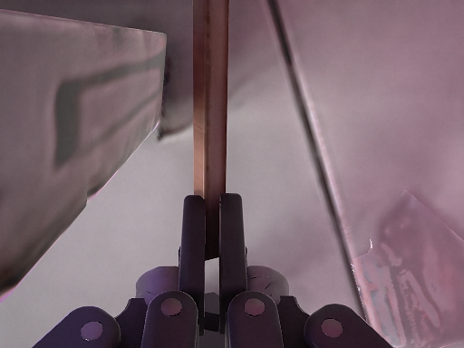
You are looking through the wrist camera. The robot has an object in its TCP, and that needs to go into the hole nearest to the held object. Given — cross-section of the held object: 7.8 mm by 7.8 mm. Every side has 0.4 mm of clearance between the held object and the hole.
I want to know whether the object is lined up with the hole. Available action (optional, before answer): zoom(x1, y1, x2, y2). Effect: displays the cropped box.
zoom(60, 78, 330, 348)
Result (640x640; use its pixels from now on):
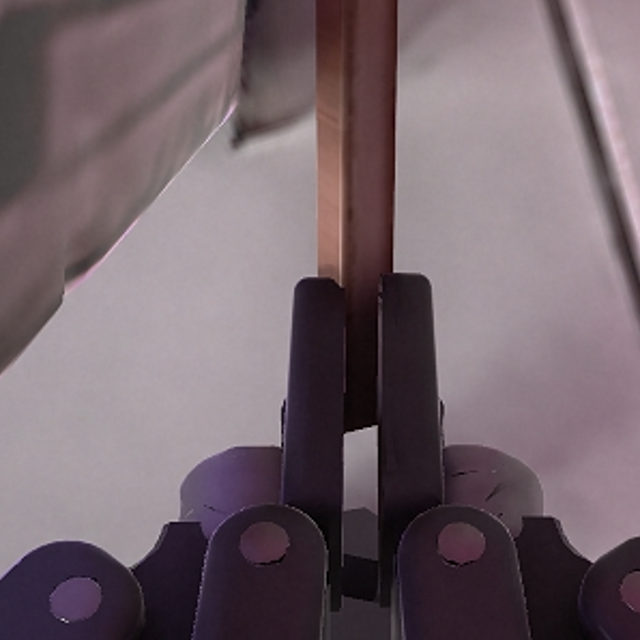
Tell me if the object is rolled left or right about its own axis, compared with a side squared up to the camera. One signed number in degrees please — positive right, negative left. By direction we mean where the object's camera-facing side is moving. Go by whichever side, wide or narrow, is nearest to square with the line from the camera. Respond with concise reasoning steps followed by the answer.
Across its leading end, its midline runs from (328, 423) to (379, 410)
Square to the camera, that would run from (325, 417) to (382, 417)
So it's rolled about 27° right
So: 27
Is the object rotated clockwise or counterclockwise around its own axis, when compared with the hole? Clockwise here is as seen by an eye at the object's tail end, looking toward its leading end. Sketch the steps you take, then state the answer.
Across its leading end, its midline runs from (328, 423) to (379, 410)
Matched to the hole, that would run from (325, 416) to (382, 418)
So it's rolled about 31° counterclockwise
So: counterclockwise
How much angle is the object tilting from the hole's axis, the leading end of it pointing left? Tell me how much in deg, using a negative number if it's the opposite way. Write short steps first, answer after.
Leading end at (354, 417)
50 mm back along its center line: (356, 61)
If it were straight, that would be at (437, 93)
The difference has a component of 90.0 px left
At about 8.29 px/mm, that's 90.0 / 8.29 = 10.9 mm
Its tail end leans asin(10.9 / 50) = 13° that way, so its leading end points right
So: -13
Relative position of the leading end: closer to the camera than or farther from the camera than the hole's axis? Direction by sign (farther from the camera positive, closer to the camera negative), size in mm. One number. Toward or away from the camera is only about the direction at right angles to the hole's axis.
-3.6
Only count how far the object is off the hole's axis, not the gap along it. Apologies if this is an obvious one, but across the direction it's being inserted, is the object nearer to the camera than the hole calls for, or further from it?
nearer
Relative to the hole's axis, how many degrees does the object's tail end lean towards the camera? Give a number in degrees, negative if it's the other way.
-8
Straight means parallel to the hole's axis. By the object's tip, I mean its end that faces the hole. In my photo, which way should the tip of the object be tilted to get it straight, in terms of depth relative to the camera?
Away from the camera
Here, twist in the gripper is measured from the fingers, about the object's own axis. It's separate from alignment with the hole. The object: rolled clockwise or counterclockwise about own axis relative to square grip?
counterclockwise
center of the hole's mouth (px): (355, 576)
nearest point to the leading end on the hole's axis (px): (401, 412)
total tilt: 15°
